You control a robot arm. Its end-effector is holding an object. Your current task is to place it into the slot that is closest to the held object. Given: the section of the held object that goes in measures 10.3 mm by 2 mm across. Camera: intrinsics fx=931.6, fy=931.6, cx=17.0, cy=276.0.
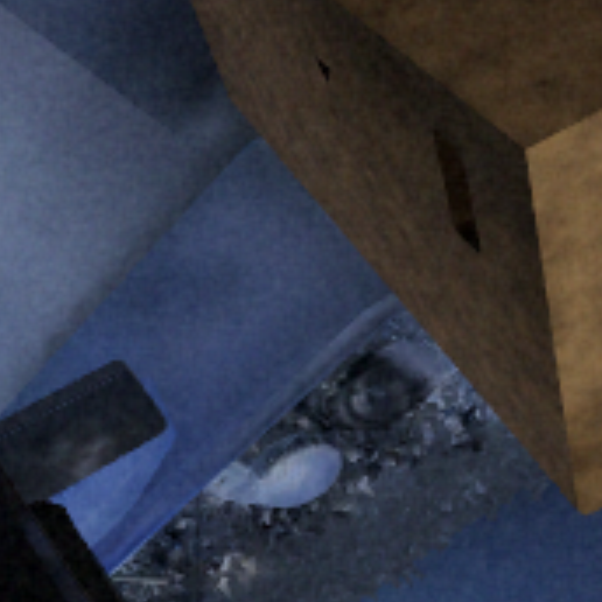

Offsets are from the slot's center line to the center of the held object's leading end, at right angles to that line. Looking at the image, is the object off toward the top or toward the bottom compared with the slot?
It's off toward the bottom of the image.

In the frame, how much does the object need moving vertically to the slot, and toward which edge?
3.0 mm, toward the top edge

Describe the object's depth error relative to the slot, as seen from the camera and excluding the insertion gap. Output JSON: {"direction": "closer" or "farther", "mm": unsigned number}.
{"direction": "closer", "mm": 4.1}

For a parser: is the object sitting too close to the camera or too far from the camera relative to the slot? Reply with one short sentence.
It is too close to the camera.

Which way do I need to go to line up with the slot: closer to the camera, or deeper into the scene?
Deeper into the scene.
